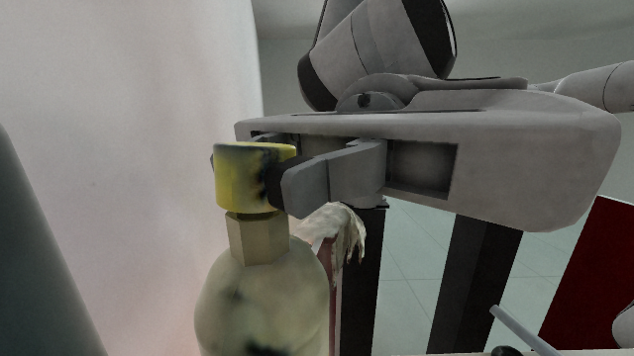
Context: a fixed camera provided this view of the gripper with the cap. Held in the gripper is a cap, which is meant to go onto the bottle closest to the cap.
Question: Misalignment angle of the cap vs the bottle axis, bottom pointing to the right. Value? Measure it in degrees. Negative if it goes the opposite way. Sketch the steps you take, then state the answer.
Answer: Bottom at (257, 199)
20 mm back along its center line: (257, 155)
If it were straight, that would be at (253, 155)
The difference has a component of 3.8 px to the right
At about 2.44 px/mm, that's 3.8 / 2.44 = 1.6 mm
Its rear end leans asin(1.6 / 20) = 5° that way, so its bottom points to the left
Answer: -5
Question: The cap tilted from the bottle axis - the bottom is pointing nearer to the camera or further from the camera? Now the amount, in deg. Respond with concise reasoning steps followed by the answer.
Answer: If it were straight, the cap would be seen about 69° from end-on
It's seen about 71° from end-on
Its rear end leans 71 - 69 = 2° further from the camera, so its bottom points nearer to the camera
Answer: 2° nearer
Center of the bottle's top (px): (258, 207)
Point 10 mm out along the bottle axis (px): (256, 186)
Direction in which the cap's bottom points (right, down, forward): [-0.05, 0.97, 0.22]
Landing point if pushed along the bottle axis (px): (258, 207)
